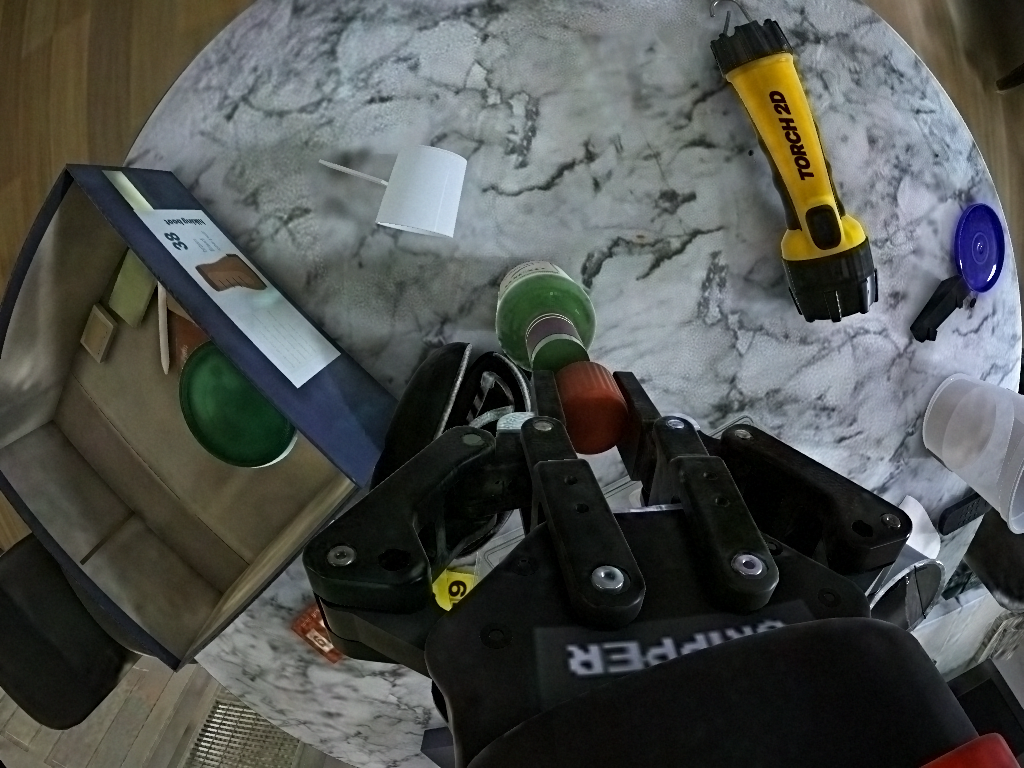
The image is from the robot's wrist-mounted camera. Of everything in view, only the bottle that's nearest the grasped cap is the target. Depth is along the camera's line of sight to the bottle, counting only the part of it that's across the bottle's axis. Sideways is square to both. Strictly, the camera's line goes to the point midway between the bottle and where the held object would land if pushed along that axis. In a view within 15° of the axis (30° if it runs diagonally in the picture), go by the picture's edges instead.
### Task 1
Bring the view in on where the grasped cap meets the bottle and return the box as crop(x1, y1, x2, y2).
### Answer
crop(510, 310, 670, 470)
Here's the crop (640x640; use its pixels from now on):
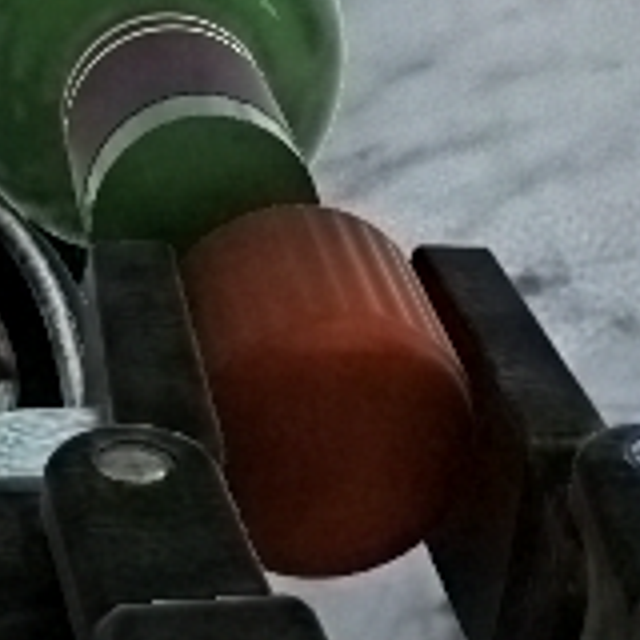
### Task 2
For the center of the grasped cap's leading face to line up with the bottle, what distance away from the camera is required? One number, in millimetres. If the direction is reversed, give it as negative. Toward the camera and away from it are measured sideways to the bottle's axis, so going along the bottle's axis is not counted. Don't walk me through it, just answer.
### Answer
-9
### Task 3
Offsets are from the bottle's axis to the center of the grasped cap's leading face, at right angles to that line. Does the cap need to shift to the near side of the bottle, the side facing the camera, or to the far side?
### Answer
near
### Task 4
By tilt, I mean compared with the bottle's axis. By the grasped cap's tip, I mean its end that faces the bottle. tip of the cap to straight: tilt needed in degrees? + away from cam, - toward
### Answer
+7°
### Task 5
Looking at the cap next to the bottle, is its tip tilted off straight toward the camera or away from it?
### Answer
Its tip is tilted off toward the camera.
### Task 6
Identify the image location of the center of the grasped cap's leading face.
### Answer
[288, 330]
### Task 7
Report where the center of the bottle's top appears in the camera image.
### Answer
[206, 229]
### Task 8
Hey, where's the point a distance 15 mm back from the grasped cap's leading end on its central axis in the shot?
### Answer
[318, 415]
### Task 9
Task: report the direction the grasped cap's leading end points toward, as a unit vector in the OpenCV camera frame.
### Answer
[-0.03, -0.43, 0.90]
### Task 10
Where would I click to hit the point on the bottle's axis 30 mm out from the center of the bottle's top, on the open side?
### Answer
[247, 347]
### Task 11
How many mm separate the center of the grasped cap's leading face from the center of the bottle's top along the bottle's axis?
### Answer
6 mm
